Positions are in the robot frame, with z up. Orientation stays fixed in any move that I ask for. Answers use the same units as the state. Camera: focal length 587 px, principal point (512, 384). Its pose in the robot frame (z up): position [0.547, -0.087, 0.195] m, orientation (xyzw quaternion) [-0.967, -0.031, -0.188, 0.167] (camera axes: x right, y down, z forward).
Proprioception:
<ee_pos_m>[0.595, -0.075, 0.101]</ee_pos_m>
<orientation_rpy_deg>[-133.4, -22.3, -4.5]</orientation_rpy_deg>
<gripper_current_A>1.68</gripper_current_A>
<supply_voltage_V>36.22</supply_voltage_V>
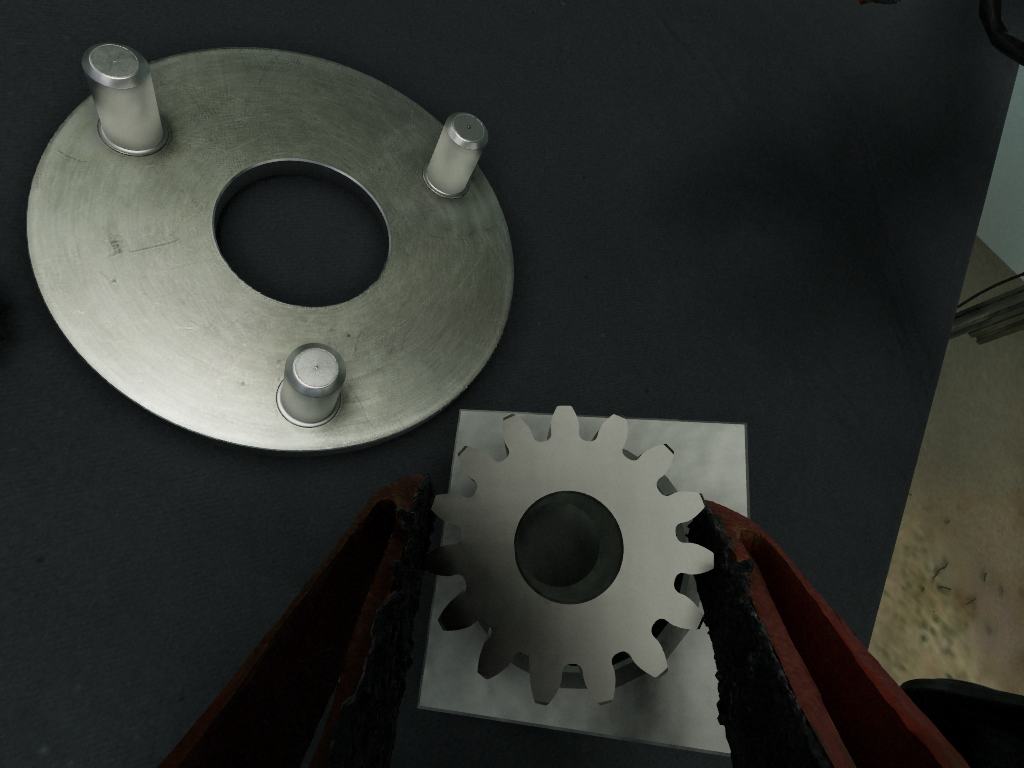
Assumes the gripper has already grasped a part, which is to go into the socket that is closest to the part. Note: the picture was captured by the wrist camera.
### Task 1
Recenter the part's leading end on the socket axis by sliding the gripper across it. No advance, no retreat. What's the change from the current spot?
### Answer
[0.003, -0.001, 0.002]

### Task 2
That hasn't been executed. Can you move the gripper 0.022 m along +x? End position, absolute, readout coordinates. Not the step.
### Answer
[0.617, -0.075, 0.101]
